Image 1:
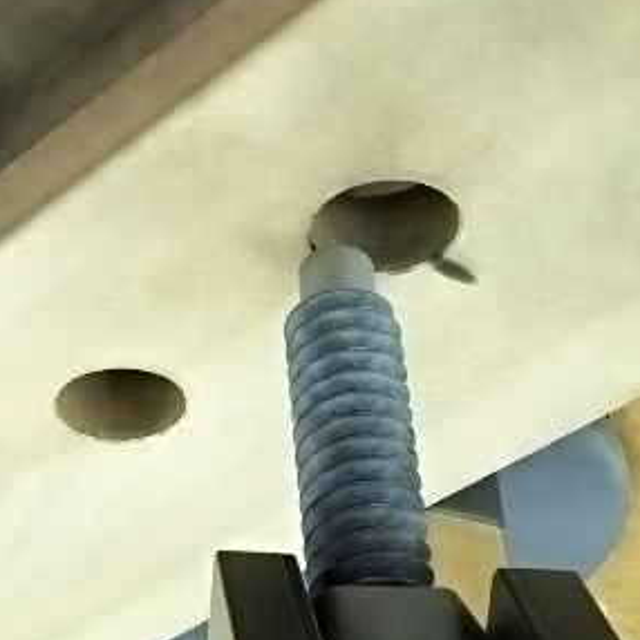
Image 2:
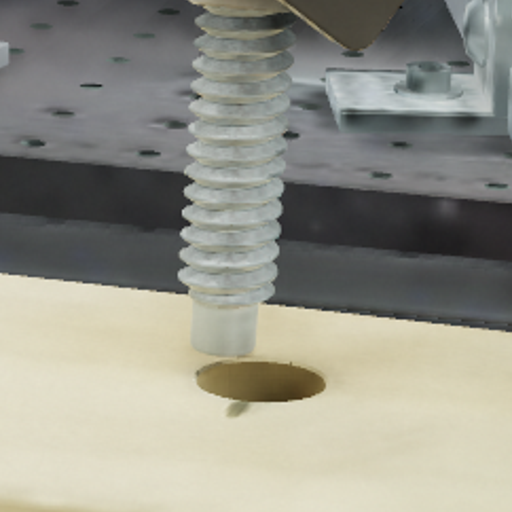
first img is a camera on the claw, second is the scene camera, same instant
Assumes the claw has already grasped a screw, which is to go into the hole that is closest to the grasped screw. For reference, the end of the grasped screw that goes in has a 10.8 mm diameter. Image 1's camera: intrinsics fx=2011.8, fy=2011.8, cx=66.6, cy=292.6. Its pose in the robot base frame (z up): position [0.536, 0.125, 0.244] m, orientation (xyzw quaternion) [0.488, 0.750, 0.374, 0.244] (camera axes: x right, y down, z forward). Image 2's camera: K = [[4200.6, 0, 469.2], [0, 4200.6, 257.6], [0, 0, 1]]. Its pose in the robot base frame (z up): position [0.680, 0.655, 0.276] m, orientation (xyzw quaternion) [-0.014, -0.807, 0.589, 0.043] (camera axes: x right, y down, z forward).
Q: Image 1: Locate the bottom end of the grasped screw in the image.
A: [334, 266]
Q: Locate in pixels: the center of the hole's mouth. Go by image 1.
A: [385, 229]
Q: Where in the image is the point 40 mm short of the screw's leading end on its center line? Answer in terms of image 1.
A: [375, 627]
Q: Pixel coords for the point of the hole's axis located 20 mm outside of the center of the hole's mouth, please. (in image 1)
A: [405, 400]
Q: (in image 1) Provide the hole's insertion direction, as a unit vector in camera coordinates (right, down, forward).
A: [0.00, -0.80, 0.60]
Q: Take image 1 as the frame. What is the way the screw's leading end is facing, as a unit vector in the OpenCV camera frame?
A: [0.00, -0.78, 0.63]
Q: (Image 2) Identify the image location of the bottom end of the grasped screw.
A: [222, 348]
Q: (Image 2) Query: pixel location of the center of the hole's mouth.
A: [261, 380]
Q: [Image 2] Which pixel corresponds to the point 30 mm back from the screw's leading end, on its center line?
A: [241, 88]
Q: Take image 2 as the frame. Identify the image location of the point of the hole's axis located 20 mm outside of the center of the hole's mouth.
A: [268, 208]
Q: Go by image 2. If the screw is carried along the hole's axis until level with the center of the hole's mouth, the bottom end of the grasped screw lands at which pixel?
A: [221, 369]
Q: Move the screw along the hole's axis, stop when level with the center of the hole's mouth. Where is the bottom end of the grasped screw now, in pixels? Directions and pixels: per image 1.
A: [332, 246]
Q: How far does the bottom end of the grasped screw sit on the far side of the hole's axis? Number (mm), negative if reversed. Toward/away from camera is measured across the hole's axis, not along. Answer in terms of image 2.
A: 3.2
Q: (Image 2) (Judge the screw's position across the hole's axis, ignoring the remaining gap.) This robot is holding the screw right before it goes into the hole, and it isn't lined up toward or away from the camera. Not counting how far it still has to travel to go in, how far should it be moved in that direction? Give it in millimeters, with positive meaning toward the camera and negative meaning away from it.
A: +3.2 mm
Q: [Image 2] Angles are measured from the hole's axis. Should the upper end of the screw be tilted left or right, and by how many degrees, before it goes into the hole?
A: Left, 2 degrees
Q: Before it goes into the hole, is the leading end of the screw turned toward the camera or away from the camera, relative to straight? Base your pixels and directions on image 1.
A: away
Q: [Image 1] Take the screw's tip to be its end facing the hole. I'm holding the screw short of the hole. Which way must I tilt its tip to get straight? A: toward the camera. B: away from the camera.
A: A
